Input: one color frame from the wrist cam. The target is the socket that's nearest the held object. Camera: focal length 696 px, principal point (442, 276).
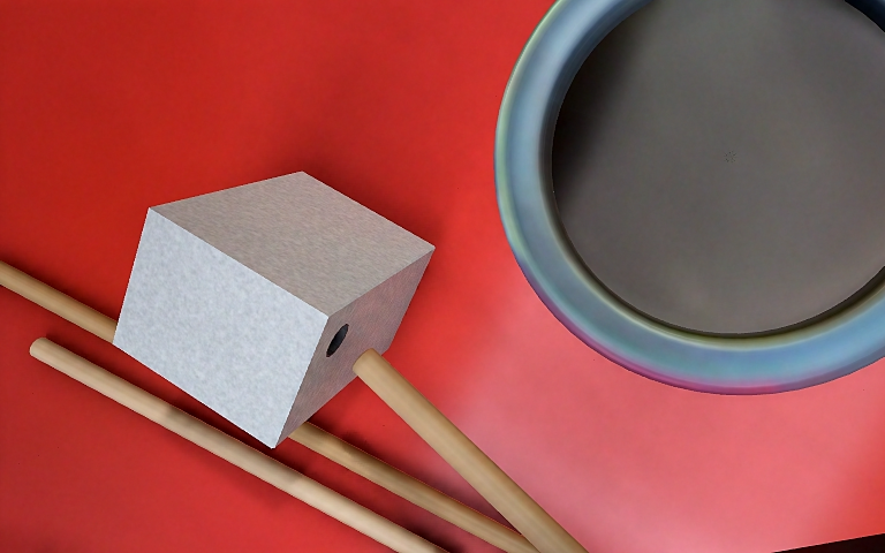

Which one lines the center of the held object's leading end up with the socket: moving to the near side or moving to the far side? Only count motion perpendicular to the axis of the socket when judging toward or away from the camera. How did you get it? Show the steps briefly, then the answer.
Leading end at (362, 358), socket at (337, 340)
Gap along the axis ≈ 5.6 mm
Pushed straight in, it lands at (340, 345)
Its miss has a component of 5.4 px to the far side
Scale that way ≈ 1.16 px/mm
Offset = 5.4 / 1.16 = 4.7 mm
So: near side
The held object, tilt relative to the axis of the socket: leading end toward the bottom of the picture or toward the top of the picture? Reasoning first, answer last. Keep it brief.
Leading end at (362, 358)
50 mm back along its center line: (535, 523)
If it were straight, that would be at (563, 481)
The difference has a component of 50.5 px toward the bottom of the picture
At about 4.98 px/mm, that's 50.5 / 4.98 = 10.1 mm
Its back end leans asin(10.1 / 50) = 12° that way, so its leading end points toward the top of the picture
So: up
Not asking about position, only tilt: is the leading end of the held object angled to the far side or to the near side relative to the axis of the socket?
far side
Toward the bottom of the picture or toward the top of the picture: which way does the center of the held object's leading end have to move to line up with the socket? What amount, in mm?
0.5 mm up
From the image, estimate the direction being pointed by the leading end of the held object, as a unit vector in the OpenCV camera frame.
[-0.73, -0.64, 0.24]
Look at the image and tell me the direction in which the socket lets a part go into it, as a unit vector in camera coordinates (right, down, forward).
[-0.85, -0.49, 0.18]
